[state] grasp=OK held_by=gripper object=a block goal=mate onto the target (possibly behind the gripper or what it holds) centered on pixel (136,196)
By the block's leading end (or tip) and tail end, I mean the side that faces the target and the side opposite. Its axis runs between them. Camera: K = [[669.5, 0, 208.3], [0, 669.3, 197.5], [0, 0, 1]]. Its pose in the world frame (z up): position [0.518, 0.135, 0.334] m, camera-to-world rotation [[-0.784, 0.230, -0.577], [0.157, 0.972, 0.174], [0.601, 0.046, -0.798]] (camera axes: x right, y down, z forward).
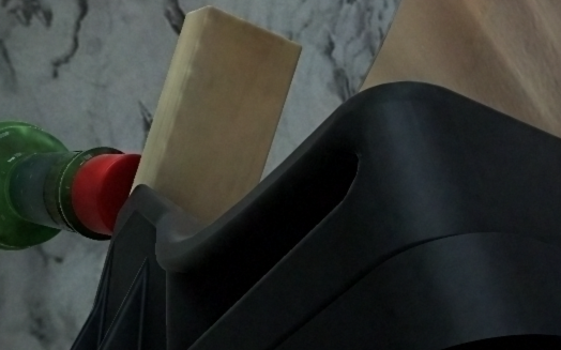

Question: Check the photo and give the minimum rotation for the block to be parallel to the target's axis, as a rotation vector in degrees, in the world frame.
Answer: [1, -16, 0]
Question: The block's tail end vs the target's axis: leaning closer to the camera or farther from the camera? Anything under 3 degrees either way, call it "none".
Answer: Closer
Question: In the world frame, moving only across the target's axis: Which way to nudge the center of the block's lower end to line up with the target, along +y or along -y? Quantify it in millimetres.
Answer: 4.8 mm +y
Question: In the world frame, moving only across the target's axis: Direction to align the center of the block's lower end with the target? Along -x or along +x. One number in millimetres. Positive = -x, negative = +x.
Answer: -3.3
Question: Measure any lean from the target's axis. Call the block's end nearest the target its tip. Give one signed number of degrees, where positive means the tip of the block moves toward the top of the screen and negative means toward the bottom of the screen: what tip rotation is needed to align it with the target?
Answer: -6
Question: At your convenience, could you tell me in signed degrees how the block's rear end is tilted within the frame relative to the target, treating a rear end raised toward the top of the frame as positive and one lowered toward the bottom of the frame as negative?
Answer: -6°
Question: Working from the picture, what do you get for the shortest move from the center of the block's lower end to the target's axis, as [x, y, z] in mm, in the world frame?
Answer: [3.3, 4.8, 0.0]
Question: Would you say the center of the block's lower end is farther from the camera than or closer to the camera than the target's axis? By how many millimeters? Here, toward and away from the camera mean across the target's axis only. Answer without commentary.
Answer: 1.9 mm farther
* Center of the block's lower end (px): (185, 177)
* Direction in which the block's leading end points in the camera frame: [-0.37, -0.13, 0.92]
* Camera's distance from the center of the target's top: 17.9 cm
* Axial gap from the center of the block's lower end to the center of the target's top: 19.6 mm
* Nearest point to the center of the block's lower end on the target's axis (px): (177, 200)
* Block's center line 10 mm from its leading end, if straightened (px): (210, 178)
